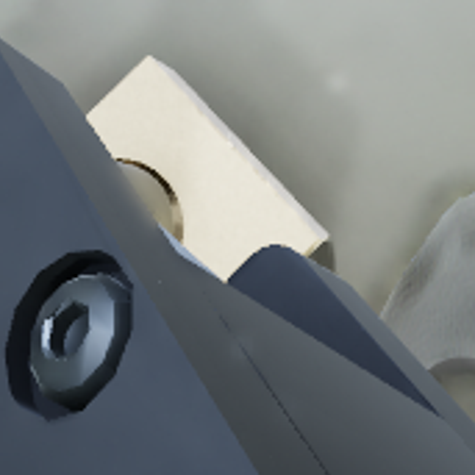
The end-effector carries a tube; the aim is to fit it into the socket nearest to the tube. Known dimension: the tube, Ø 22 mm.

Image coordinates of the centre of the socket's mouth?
[120, 224]
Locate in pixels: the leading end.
[119, 222]
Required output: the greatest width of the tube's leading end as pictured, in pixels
120 px
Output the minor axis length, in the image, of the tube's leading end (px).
108 px
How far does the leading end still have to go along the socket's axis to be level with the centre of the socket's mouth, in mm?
Can't tell exactly when looking along the axis: probably 0 to 17 mm. A look from the side would settle it.
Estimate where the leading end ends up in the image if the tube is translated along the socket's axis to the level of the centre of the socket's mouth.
[122, 222]
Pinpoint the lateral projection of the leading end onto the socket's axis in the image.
[117, 224]
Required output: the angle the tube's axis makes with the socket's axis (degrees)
7°
